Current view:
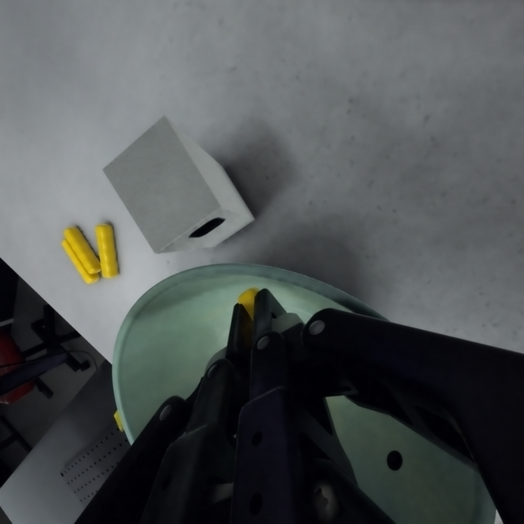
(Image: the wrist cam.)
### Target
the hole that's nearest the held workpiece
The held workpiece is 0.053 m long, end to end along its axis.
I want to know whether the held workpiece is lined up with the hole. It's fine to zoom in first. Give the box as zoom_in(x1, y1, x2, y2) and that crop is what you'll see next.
zoom_in(160, 180, 300, 320)
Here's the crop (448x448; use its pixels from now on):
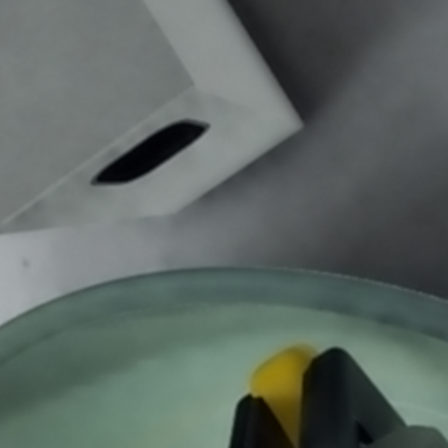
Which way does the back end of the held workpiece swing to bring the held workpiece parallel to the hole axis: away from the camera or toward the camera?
away
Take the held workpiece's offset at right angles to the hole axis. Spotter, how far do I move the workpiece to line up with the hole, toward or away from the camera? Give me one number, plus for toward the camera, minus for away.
+2.3 mm
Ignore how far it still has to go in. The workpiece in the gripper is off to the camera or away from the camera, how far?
Away from the camera, 2.3 mm.
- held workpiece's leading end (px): (274, 355)
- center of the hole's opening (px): (152, 153)
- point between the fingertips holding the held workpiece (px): (328, 417)
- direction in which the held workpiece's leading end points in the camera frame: [-0.56, -0.82, 0.11]
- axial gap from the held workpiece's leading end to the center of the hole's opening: 37.9 mm
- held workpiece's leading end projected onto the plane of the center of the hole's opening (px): (152, 158)
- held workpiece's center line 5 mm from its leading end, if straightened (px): (291, 381)
